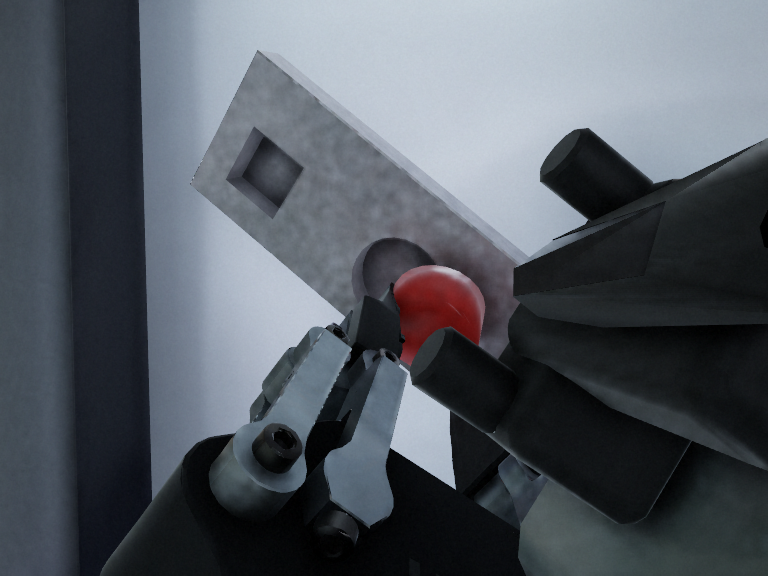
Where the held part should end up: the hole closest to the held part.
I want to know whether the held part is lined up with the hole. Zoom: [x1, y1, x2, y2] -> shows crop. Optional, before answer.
[240, 100, 610, 470]
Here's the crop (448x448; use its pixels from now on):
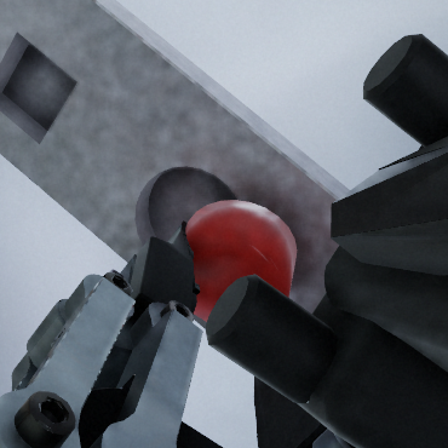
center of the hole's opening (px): (188, 223)
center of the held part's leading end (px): (239, 246)
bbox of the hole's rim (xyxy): [134, 166, 244, 277]
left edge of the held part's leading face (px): (184, 242)
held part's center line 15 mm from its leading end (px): (228, 283)
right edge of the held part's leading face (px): (297, 250)
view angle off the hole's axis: 25.1°
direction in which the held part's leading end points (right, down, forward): [0.26, -0.60, 0.76]
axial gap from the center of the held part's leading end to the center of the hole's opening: 5.8 mm
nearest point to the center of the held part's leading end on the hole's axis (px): (181, 229)
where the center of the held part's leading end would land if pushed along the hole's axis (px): (244, 240)
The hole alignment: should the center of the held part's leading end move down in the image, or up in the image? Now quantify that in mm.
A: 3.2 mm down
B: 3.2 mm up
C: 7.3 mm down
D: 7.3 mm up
B
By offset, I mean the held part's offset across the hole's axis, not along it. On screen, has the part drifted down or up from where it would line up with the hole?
Down
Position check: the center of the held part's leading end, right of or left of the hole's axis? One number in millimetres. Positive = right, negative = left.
16.8
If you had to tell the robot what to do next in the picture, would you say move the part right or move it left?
I'd say move it left.
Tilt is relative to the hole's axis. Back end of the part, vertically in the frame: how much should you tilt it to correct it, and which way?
20.2°, up
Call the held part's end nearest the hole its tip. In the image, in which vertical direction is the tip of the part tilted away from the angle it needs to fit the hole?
Up
